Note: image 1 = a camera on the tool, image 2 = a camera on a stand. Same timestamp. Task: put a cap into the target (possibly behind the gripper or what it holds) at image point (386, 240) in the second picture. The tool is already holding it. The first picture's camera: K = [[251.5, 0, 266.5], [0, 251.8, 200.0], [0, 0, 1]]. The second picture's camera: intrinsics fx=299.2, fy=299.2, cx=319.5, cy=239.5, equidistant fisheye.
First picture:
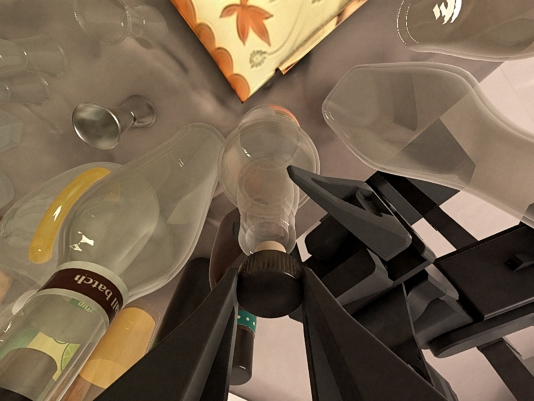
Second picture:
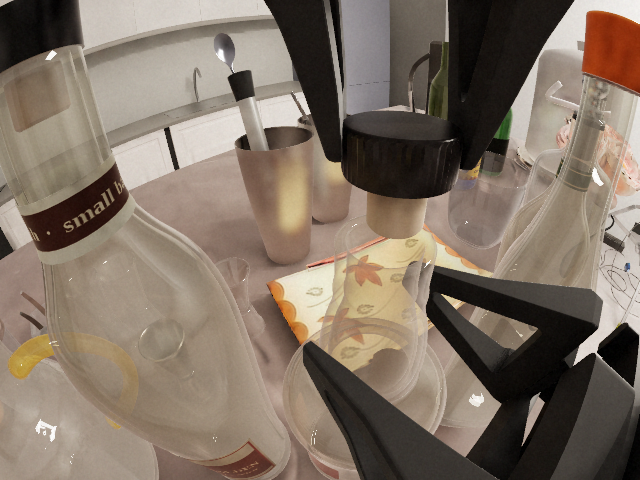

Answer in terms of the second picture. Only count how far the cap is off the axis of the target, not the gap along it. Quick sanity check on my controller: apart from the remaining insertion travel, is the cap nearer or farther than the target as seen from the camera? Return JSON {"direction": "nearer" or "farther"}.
{"direction": "nearer"}

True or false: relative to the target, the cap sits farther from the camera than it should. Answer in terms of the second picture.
False

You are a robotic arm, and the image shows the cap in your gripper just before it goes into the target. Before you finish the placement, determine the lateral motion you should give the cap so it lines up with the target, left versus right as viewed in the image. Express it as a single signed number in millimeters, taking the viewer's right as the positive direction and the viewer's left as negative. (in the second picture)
-1.8 mm
